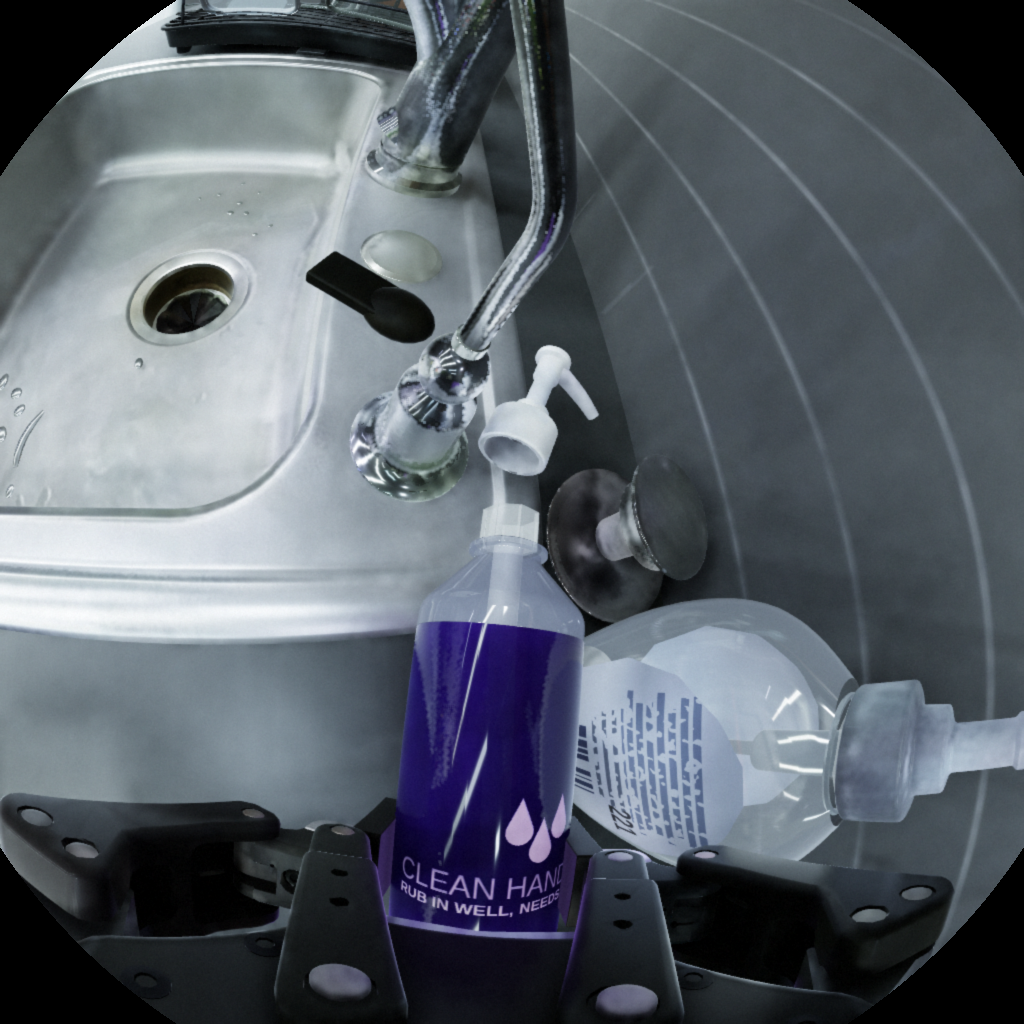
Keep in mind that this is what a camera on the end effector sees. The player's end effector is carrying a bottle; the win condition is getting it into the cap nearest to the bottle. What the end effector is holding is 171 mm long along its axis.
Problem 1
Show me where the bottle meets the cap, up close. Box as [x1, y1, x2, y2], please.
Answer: [360, 350, 770, 760]
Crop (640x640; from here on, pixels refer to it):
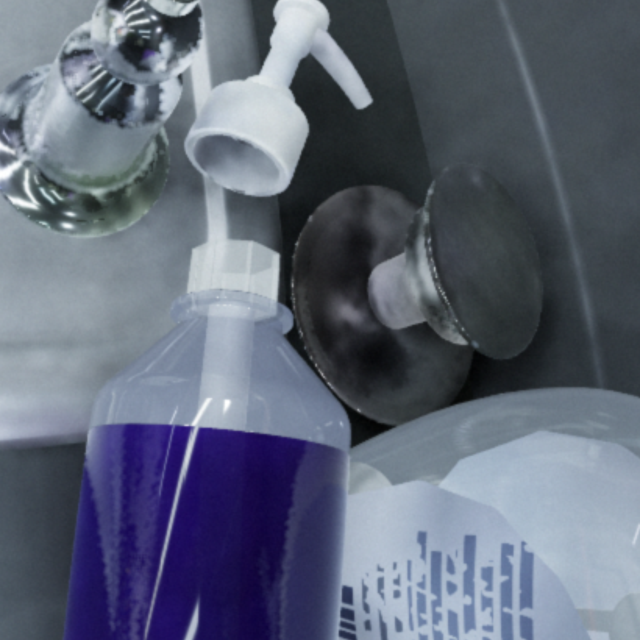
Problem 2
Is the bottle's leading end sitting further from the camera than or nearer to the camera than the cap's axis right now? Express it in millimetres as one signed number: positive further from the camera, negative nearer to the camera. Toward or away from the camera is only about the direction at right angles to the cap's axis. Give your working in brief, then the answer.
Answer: Leading end at [236, 259], cap at [235, 164]
Gap along the axis ≈ 19.9 mm
Pushed straight in, it lands at [269, 180]
Its miss has a component of 1.1 px further from the camera
Scale that way ≈ 2.39 px/mm
Offset = 1.1 / 2.39 = 0.5 mm
=> 0.5
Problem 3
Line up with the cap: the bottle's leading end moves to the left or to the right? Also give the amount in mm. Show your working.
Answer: Leading end at [236, 259], cap at [235, 164]
Gap along the axis ≈ 19.9 mm
Pushed straight in, it lands at [269, 180]
Its miss has a component of 37.1 px to the right
Scale that way ≈ 4.67 px/mm
Offset = 37.1 / 4.67 = 7.9 mm
=> 7.9 mm left
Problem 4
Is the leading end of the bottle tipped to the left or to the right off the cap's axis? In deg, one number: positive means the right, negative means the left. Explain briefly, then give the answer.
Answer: Leading end at [236, 259]
50 mm back along its center line: [212, 512]
If it were straight, that would be at [139, 494]
The difference has a component of 73.2 px to the right
At about 5.57 px/mm, that's 73.2 / 5.57 = 13.1 mm
Its tail end leans asin(13.1 / 50) = 15° that way, so its leading end points to the left
=> -15
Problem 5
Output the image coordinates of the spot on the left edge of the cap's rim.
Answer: [192, 146]
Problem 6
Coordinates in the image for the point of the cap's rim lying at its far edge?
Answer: [227, 186]
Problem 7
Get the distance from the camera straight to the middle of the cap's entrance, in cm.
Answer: 14.1 cm
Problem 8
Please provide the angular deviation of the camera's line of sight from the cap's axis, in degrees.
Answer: 59
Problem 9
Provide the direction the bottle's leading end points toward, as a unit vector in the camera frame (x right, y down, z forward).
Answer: [0.09, -0.90, 0.43]
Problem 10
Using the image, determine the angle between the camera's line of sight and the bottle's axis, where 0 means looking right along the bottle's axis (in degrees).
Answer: 65
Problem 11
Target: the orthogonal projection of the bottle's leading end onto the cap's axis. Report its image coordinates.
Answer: [200, 242]
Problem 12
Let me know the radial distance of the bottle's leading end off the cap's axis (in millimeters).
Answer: 8.0
